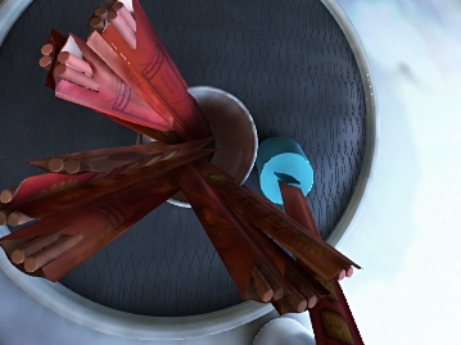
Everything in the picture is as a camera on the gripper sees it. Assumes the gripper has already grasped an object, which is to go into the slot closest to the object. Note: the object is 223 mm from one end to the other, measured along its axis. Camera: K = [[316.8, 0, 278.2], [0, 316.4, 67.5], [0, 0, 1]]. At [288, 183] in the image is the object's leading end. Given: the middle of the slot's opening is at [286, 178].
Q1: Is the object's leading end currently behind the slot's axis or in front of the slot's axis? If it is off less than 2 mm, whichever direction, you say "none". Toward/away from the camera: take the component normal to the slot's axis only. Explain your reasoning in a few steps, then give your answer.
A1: Leading end at [288, 183], slot at [286, 178]
Gap along the axis ≈ 1.5 mm
Pushed straight in, it lands at [288, 182]
Its miss has a component of 4.5 px away from the viewer
Scale that way ≈ 0.96 px/mm
Offset = 4.5 / 0.96 = 4.7 mm
=> Behind
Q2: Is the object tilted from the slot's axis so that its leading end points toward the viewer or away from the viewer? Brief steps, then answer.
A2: If it were straight, the object would be seen about 27° from end-on
It's seen about 22° from end-on
Its rear end leans 27 - 22 = 5° toward the viewer, so its leading end points away from the viewer
=> Away
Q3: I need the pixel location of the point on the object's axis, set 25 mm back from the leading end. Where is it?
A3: [292, 194]
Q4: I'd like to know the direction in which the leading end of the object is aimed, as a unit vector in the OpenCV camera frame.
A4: [-0.09, -0.02, 1.00]
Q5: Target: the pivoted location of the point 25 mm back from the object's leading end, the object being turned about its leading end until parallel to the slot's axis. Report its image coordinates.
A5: [292, 196]
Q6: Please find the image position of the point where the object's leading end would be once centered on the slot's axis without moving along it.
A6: [287, 179]
